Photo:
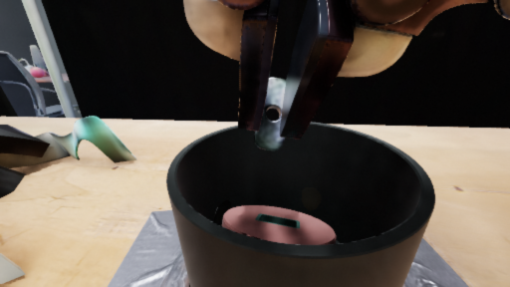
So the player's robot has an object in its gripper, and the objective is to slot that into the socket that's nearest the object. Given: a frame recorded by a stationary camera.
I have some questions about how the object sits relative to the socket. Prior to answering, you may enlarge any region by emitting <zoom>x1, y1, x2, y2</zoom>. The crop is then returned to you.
<zoom>100, 0, 380, 280</zoom>
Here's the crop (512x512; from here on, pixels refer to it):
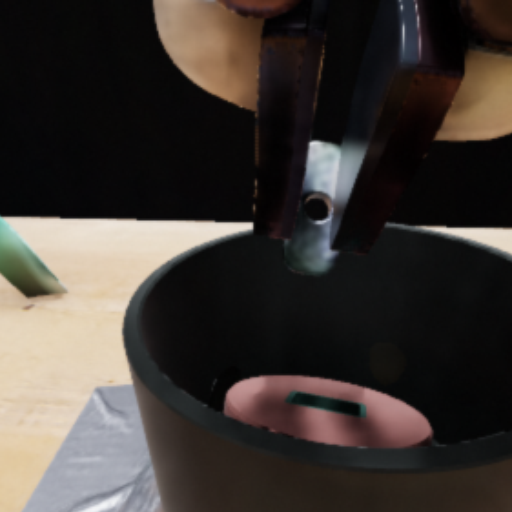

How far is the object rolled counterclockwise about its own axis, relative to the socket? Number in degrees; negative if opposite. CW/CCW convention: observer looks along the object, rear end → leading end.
12

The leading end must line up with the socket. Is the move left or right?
Right

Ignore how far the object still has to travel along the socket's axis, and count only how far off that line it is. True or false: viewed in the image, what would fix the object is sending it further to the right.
True

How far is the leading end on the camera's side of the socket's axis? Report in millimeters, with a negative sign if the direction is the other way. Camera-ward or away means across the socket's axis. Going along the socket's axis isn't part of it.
7.3

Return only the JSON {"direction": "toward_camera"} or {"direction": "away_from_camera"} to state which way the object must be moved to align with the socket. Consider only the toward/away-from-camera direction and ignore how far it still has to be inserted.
{"direction": "away_from_camera"}

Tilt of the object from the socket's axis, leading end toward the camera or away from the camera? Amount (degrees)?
1° toward

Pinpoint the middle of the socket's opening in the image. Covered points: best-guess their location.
(326, 403)

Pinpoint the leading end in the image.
(307, 274)

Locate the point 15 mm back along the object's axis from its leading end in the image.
(317, 199)

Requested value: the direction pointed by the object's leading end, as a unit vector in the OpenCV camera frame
[-0.14, 0.99, -0.06]

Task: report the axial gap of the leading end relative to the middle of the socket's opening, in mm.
26.2

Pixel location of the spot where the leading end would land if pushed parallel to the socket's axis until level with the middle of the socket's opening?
(290, 409)
